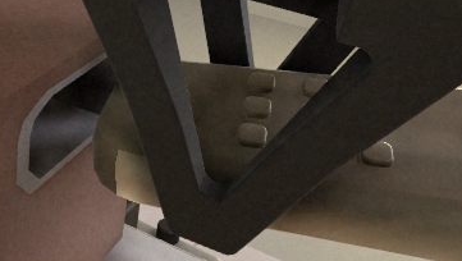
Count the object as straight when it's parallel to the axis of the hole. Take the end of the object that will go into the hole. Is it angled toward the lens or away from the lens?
Toward the lens
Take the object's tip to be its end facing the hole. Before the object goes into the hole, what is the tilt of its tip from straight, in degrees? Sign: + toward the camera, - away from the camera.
+6°
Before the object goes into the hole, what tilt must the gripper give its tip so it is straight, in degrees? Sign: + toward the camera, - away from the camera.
-6°
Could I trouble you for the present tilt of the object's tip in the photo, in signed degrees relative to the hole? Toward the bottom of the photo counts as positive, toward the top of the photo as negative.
+11°
